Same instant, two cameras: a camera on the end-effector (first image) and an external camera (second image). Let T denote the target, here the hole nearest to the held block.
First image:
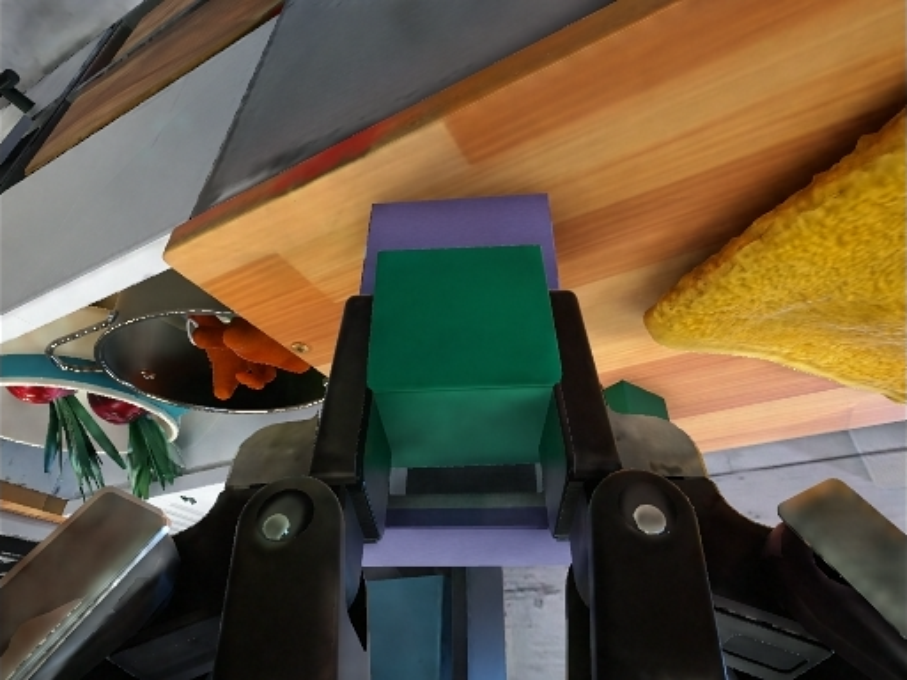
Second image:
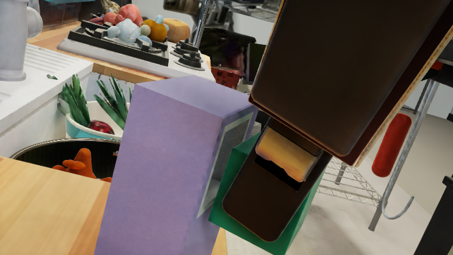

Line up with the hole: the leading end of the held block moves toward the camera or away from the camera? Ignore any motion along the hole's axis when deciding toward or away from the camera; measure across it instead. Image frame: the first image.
toward
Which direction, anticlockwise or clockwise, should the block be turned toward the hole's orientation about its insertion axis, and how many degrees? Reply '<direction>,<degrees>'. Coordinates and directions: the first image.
clockwise,2.2
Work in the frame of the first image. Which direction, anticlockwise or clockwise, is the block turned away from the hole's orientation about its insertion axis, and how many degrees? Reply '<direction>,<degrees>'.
anticlockwise,2.2
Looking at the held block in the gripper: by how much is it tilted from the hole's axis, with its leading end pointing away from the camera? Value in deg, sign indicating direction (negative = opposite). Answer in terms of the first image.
-1.1
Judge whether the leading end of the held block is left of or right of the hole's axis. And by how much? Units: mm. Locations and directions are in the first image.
right, 1 mm
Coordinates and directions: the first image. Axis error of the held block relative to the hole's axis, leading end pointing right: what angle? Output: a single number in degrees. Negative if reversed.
-3.4
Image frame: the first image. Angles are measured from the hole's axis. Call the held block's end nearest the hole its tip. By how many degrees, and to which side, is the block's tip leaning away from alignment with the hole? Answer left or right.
3.4 degrees, left
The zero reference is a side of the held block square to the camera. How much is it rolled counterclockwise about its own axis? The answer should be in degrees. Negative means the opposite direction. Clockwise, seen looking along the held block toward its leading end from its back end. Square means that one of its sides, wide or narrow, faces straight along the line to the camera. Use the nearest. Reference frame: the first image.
0.3
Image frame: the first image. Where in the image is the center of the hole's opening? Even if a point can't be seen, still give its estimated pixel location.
(465, 423)
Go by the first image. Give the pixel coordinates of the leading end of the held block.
(464, 399)
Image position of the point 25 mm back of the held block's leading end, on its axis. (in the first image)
(461, 325)
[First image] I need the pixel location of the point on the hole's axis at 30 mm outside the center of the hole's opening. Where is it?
(452, 342)
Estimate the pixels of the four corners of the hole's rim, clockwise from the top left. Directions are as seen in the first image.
(399, 364), (532, 359), (543, 492), (388, 494)
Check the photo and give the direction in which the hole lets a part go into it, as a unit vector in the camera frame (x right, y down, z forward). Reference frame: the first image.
[0.09, 0.56, 0.82]
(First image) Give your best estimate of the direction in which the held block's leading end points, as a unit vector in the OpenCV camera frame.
[0.03, 0.58, 0.81]
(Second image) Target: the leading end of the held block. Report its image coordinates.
(234, 173)
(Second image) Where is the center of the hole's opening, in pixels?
(227, 161)
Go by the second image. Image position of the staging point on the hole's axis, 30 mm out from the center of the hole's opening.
(302, 192)
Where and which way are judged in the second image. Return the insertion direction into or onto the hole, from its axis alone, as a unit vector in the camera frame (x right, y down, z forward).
[-0.90, -0.35, 0.25]
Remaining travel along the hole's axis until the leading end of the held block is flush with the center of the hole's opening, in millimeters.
4 mm
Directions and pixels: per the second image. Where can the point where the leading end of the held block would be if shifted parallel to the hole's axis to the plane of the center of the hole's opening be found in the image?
(224, 169)
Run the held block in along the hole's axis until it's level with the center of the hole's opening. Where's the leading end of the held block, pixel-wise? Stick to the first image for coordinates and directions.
(465, 408)
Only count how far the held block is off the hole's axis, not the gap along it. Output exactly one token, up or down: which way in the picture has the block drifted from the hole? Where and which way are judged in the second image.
down
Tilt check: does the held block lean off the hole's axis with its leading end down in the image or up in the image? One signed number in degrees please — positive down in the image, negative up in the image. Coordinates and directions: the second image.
-2.6
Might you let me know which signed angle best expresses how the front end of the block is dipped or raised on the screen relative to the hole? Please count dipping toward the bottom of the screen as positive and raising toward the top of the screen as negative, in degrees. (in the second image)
-2.6°
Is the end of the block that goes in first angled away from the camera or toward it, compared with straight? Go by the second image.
away
